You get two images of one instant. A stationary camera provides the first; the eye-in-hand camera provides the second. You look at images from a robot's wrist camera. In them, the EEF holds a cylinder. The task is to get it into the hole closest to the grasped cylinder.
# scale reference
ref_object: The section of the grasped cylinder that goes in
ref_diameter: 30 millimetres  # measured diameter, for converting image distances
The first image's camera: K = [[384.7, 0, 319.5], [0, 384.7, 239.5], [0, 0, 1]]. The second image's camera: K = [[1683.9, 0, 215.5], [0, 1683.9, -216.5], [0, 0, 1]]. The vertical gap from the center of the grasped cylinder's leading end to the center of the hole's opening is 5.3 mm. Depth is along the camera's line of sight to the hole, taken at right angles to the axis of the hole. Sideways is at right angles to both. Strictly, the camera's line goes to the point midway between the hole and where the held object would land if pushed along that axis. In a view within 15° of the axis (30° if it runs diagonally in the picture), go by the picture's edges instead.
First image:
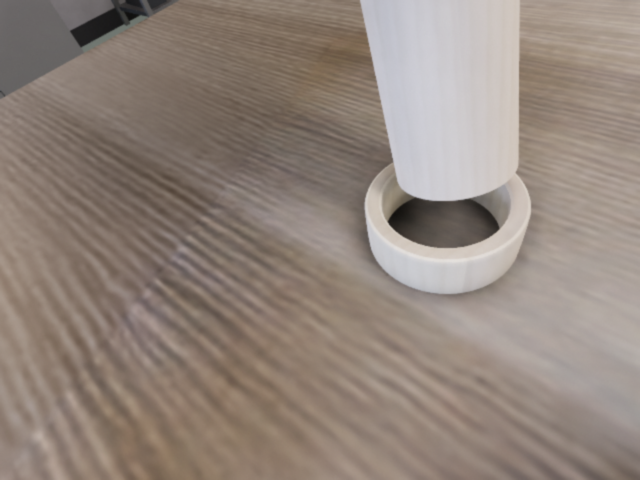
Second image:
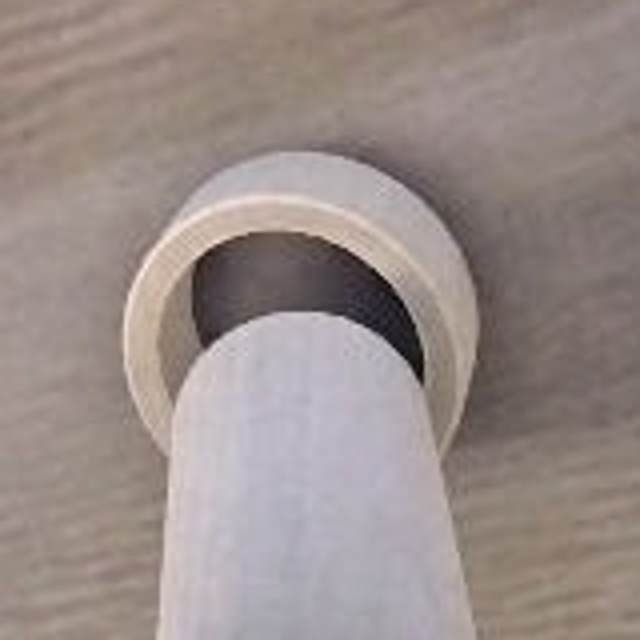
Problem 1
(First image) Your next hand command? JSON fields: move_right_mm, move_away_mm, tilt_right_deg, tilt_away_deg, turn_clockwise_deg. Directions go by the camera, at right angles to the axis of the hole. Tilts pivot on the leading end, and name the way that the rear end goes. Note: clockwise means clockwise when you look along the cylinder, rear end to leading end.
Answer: {"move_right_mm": -2.1, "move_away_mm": -5.8, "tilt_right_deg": 9, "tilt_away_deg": -11, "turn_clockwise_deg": 0}
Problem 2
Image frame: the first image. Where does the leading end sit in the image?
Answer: (454, 168)
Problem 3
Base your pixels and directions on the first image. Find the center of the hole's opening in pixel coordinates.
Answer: (443, 197)
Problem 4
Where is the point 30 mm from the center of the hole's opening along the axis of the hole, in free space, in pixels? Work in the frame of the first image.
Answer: (450, 96)
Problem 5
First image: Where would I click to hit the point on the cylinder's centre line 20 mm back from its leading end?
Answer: (447, 93)
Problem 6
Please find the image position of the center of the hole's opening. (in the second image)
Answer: (287, 363)
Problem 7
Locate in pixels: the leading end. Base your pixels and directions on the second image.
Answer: (301, 431)
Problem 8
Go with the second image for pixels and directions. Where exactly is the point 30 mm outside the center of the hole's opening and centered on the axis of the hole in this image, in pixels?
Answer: (222, 501)
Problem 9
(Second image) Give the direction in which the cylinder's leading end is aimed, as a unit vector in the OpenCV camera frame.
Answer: [0.02, -0.16, 0.99]
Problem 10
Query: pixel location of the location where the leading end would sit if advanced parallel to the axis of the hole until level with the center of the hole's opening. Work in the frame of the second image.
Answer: (310, 409)
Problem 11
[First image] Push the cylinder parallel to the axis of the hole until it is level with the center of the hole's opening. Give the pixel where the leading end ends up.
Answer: (452, 182)
